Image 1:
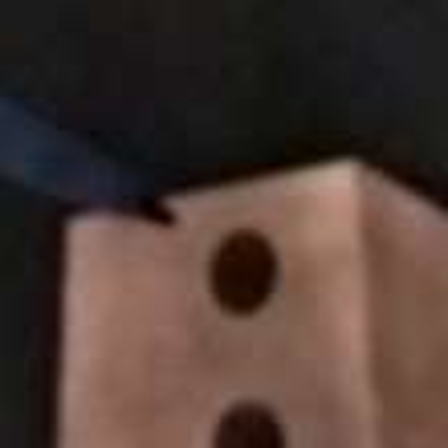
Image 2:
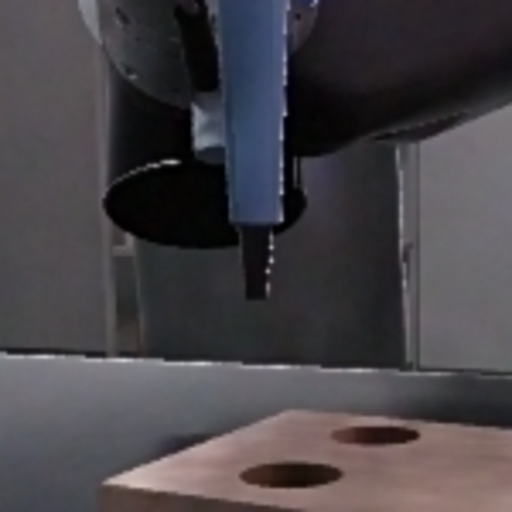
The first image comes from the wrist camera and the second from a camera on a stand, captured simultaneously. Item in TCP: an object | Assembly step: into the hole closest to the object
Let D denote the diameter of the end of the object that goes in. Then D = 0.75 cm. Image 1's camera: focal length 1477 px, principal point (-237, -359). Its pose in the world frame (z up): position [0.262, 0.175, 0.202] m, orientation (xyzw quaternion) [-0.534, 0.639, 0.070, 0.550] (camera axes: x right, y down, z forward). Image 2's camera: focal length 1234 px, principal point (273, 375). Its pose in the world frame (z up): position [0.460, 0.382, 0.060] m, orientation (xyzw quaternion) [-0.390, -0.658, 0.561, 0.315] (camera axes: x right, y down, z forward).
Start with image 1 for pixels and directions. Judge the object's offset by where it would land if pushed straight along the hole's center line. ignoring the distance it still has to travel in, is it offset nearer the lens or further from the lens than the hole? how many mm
nearer the lens, 4.0 mm

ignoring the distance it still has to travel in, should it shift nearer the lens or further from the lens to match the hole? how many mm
further from the lens, 4.0 mm

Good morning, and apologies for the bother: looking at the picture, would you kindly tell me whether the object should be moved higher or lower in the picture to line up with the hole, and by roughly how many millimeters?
Lower, by 1.8 mm

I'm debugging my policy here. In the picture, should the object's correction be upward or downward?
Downward

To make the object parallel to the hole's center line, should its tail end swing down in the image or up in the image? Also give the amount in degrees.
1° up
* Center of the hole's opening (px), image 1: (242, 271)
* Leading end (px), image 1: (170, 219)
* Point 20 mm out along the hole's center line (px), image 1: (147, 223)
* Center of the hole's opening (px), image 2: (291, 474)
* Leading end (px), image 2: (256, 298)
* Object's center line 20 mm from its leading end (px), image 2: (253, 123)
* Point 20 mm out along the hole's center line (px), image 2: (287, 305)
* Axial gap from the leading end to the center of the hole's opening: 0.0205 m
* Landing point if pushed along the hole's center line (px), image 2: (260, 470)
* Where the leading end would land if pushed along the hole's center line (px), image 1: (268, 270)

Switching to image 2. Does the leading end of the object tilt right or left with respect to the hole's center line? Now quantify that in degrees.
0°

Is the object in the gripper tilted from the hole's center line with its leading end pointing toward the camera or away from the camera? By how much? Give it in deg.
1° toward
